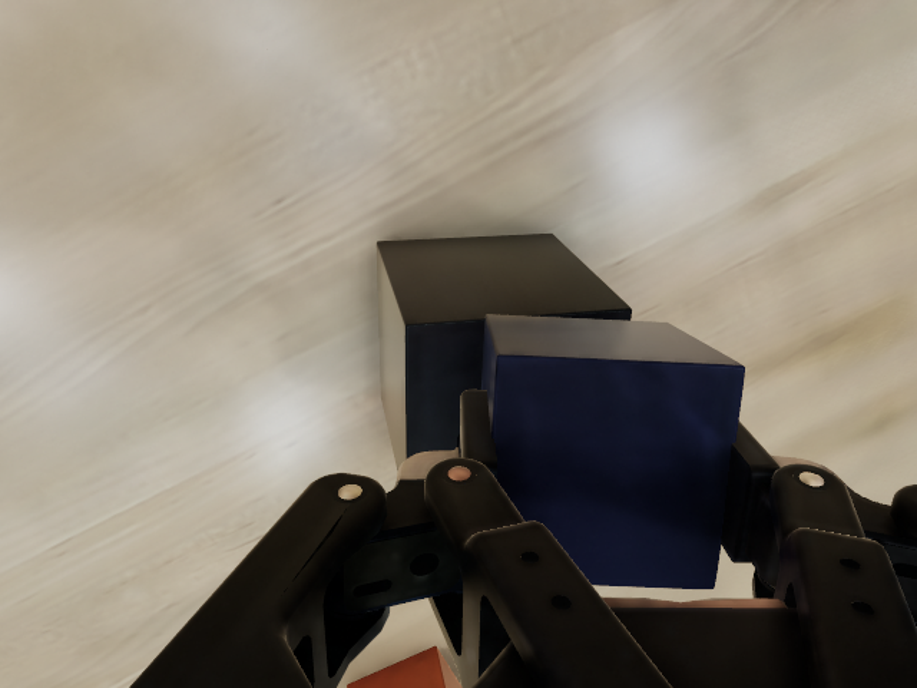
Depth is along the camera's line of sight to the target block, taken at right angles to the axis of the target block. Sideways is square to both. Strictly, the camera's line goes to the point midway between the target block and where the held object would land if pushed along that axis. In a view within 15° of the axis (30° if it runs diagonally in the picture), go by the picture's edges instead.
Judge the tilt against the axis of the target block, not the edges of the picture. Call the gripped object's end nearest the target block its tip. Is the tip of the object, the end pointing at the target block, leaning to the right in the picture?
Yes
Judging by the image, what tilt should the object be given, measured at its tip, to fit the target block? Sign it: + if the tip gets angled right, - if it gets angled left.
-3°
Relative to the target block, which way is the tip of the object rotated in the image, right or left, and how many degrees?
Right, 3 degrees
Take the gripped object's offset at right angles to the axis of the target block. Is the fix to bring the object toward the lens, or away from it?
Away from the lens, 4.3 mm.
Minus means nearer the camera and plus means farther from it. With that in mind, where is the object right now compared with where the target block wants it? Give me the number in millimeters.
-4.3 mm
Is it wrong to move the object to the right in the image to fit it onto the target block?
Yes
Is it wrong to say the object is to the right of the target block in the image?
No
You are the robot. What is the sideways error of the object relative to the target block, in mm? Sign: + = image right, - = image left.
+14.9 mm
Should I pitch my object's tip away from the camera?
No.
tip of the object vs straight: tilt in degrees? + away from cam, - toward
+20°
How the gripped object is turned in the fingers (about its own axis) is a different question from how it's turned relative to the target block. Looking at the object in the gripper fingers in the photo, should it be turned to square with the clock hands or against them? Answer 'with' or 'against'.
against
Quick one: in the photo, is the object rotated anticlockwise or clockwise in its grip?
It's rotated clockwise in its grip.
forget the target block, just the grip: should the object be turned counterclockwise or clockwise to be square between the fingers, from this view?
counterclockwise
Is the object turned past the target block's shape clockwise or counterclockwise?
clockwise
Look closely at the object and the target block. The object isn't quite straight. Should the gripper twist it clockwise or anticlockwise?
anticlockwise
